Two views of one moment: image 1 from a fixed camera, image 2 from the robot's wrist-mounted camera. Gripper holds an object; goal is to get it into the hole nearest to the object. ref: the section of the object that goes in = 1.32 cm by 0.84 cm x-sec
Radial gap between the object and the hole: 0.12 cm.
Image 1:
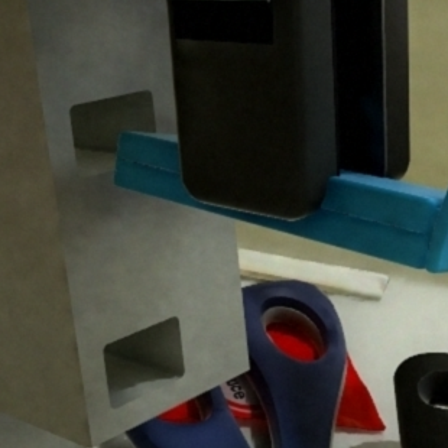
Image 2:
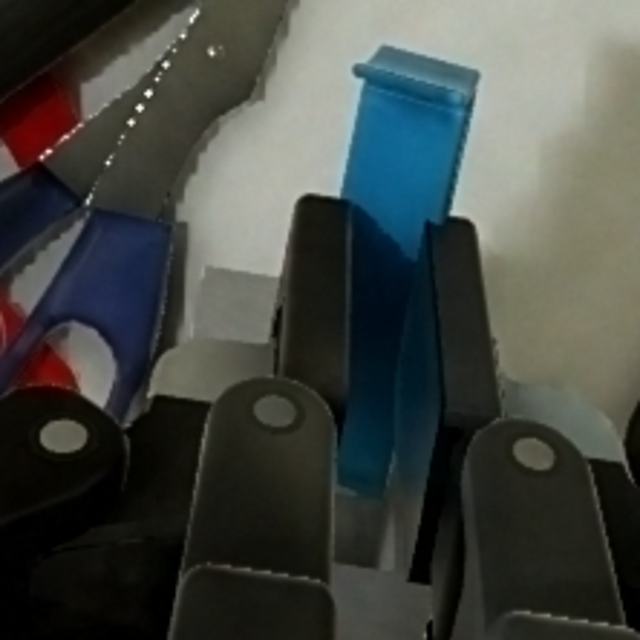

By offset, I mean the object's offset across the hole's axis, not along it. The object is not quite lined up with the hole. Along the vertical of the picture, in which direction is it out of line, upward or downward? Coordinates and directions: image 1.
Downward
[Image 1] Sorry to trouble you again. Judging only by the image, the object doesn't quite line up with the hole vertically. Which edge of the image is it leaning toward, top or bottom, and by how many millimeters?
Bottom, 3 mm
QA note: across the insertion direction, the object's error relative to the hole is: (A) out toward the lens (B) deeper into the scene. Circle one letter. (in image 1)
B
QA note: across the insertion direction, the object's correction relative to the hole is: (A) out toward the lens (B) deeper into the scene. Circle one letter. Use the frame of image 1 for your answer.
A
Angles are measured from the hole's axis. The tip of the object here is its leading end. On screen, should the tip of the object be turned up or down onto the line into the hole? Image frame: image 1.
down
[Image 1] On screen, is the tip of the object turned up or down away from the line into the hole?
up
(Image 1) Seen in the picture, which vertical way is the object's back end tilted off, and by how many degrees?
Down, 4°
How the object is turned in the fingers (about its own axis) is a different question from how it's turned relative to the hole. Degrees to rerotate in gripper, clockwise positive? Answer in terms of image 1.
-14°
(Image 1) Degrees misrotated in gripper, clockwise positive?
+14°
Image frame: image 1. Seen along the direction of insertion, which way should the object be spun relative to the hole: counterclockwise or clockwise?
It should be spun counterclockwise.
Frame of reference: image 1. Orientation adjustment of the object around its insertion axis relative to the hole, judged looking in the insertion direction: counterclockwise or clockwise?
counterclockwise
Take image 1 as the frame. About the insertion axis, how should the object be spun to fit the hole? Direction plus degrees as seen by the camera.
CCW 14°
